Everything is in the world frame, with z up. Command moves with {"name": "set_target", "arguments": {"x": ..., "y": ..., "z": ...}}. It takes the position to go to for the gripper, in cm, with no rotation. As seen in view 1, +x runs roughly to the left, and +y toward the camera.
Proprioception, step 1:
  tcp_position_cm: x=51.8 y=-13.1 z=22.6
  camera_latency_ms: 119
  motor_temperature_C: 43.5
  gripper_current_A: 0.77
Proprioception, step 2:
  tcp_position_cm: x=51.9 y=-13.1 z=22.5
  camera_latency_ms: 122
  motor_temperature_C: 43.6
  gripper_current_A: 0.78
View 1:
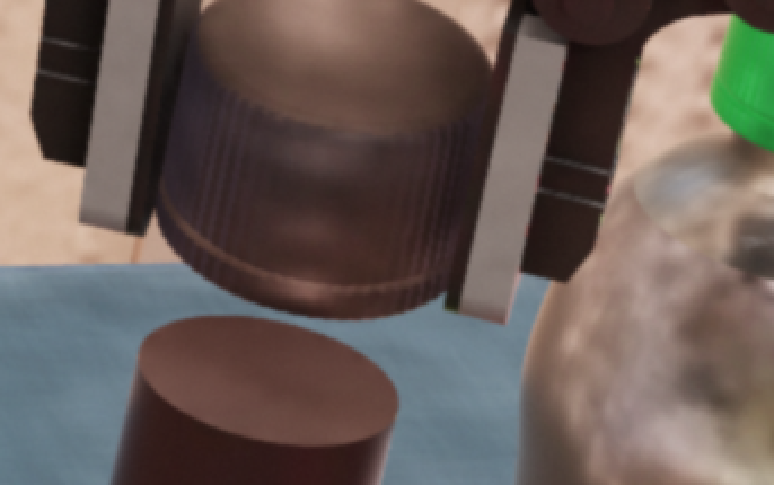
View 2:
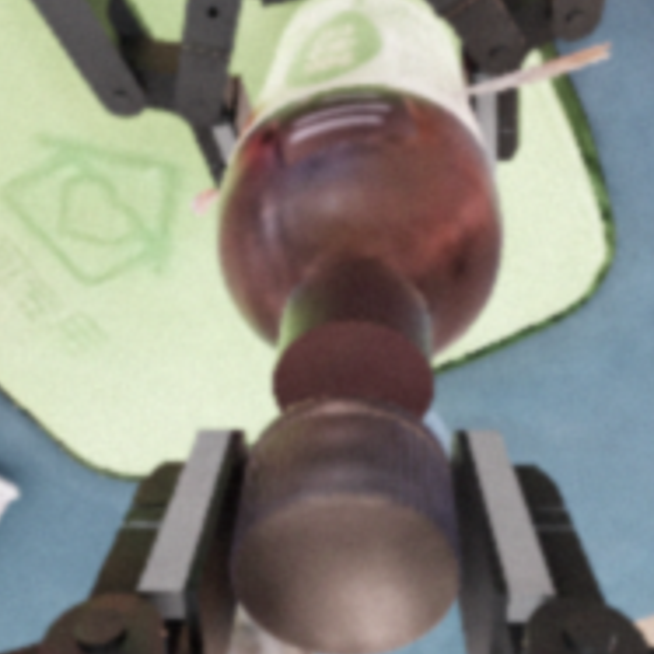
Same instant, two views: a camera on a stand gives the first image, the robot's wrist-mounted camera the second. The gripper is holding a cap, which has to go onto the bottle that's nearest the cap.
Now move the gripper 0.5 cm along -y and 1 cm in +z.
{"name": "set_target", "arguments": {"x": 51.9, "y": -13.6, "z": 23.5}}

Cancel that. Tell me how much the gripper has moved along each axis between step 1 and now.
x=0.1 y=0.0 z=-0.1

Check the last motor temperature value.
43.6 C

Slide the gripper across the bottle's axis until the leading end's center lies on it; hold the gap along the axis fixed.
{"name": "set_target", "arguments": {"x": 52.0, "y": -12.4, "z": 22.5}}
